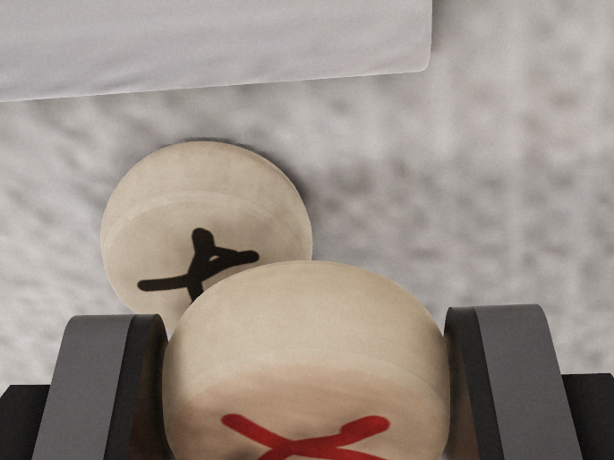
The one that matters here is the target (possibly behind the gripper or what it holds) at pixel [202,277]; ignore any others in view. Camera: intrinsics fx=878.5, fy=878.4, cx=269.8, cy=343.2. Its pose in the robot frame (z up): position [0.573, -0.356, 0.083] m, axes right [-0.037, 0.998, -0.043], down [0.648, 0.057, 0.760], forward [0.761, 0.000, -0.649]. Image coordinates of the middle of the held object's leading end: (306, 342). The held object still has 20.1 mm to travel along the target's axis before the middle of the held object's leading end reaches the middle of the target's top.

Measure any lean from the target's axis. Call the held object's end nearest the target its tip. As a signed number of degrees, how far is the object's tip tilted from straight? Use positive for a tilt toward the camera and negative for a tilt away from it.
+2°

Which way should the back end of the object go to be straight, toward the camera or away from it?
Toward the camera, by 2°.

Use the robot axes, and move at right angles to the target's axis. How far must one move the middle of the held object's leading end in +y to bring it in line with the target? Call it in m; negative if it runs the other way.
-0.012

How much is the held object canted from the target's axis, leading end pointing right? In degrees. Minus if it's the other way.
-1

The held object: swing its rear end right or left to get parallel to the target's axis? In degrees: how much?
1 degree left

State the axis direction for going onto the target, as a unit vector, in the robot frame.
[0.00, 0.00, -1.00]

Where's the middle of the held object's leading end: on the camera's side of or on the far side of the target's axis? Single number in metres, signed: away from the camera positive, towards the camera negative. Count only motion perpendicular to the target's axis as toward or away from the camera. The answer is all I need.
-0.013

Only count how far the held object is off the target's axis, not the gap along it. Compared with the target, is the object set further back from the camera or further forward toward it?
Further forward

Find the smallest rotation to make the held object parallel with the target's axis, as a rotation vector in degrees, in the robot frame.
[1, -2, 0]

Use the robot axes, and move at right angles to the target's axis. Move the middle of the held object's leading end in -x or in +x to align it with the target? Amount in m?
0.013 m +x

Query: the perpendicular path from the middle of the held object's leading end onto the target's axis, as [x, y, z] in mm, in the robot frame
[12.9, -11.5, 0.0]
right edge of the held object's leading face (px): (436, 350)
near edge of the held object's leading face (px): (322, 251)
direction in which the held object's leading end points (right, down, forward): [0.03, -0.79, 0.62]
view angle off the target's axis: 46 degrees
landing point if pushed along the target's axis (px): (309, 197)
